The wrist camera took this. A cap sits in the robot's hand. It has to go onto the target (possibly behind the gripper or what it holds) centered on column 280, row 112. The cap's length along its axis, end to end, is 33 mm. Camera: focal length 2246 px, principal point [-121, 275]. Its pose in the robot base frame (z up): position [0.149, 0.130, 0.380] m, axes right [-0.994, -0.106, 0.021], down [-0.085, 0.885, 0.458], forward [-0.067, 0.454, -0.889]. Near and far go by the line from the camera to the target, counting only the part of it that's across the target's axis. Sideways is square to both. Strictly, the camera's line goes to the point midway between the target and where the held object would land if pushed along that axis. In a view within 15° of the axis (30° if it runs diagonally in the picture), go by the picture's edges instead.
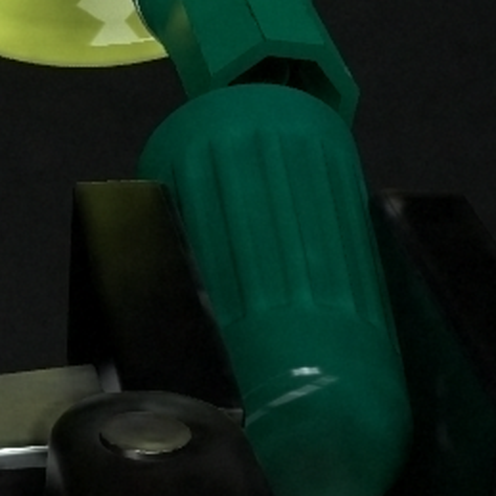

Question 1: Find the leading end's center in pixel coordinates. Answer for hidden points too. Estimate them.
[244, 174]
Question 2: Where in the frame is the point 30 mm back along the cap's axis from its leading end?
[299, 437]
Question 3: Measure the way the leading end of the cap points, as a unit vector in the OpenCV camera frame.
[0.00, -0.62, 0.78]
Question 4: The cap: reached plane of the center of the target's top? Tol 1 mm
no
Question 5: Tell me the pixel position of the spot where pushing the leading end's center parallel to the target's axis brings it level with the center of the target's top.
[225, 125]
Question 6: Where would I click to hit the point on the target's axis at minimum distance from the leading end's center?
[302, 160]
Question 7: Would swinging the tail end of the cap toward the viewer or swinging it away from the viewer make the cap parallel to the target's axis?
toward
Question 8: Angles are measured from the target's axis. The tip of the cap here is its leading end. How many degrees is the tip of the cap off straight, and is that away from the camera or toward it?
10°, toward the camera
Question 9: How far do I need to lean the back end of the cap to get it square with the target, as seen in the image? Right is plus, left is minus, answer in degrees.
6°
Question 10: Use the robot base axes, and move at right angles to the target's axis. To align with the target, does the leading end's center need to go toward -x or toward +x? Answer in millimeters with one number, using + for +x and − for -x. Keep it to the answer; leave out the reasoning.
-4
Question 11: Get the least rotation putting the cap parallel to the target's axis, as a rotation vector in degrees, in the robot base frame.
[11, 0, 0]
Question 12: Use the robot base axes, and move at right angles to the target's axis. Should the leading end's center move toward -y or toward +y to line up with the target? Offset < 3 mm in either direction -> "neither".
neither
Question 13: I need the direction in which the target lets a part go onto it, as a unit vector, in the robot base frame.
[0.00, 0.00, -1.00]
